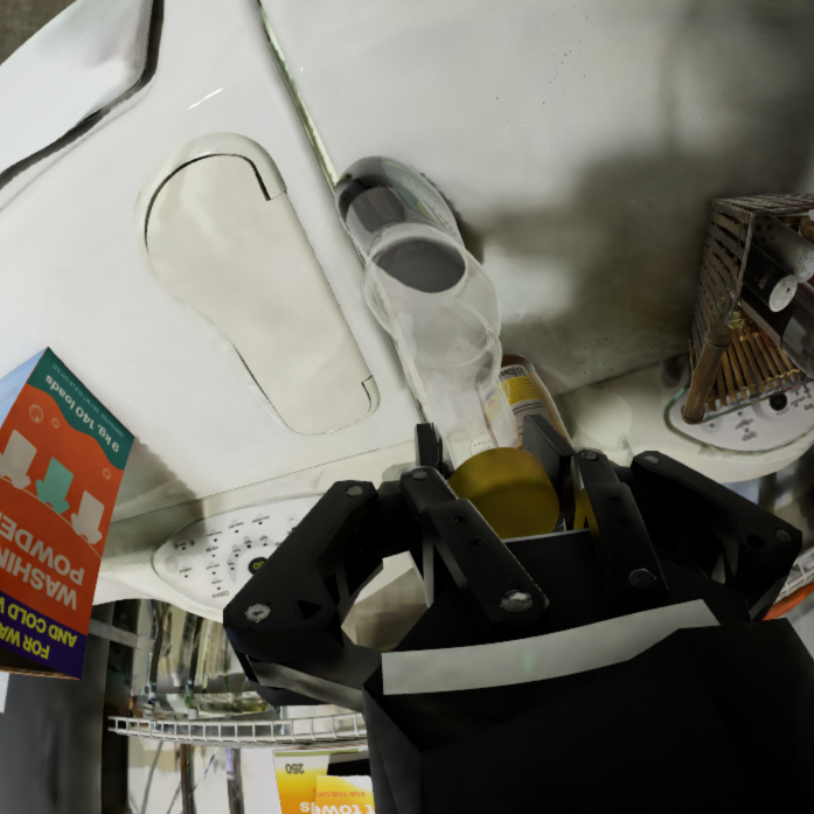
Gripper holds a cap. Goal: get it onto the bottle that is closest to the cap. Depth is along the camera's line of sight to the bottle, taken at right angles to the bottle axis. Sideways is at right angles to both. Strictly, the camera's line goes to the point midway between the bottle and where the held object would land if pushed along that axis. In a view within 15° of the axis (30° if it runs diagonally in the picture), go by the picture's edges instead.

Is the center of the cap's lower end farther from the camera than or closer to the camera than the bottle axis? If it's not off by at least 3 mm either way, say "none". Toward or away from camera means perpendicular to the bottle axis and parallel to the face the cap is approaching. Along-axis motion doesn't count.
Farther
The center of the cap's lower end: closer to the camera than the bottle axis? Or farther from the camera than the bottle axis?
Farther
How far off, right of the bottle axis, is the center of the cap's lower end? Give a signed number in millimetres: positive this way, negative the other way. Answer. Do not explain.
0
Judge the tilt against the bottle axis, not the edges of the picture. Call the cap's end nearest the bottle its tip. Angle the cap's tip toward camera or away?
toward
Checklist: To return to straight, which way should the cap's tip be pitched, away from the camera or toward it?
The tip should be pitched 18° toward the camera.
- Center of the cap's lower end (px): (496, 490)
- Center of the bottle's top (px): (479, 439)
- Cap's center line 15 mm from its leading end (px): (506, 520)
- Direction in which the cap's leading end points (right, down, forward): [-0.02, -0.51, 0.86]
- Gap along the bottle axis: 17 mm
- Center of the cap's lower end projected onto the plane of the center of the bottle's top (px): (483, 449)
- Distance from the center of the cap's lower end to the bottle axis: 6 mm
